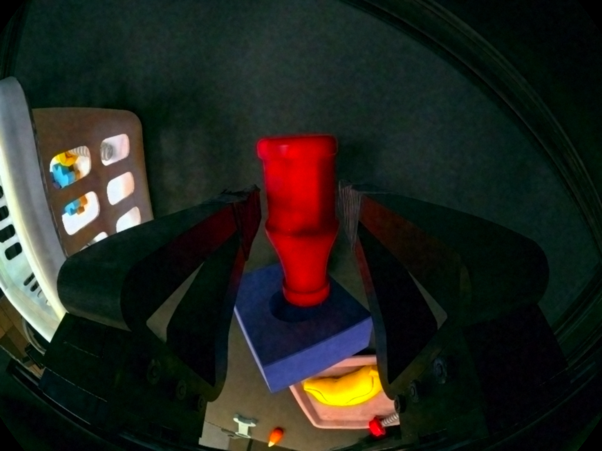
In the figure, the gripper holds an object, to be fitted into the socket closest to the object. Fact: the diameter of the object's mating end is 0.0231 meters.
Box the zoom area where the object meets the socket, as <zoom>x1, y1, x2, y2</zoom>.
<zoom>200, 100, 430, 330</zoom>
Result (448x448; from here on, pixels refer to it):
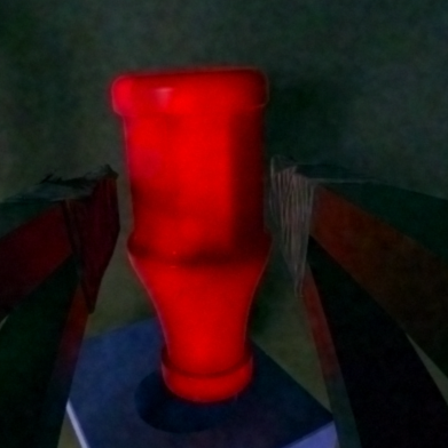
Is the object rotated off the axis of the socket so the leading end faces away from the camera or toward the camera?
toward
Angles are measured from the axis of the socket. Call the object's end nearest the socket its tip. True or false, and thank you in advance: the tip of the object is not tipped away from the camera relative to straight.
True
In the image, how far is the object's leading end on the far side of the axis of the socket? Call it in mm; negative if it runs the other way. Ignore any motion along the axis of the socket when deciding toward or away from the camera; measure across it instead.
-0.4
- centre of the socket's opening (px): x=185, y=395
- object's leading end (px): x=207, y=375
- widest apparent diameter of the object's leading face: 89 px
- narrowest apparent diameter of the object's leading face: 54 px
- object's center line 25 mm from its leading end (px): x=202, y=291
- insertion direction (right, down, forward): [0.07, 0.90, 0.43]
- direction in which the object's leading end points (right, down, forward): [0.06, 0.92, 0.39]
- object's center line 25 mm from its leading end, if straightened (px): x=202, y=294
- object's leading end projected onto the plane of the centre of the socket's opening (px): x=209, y=394
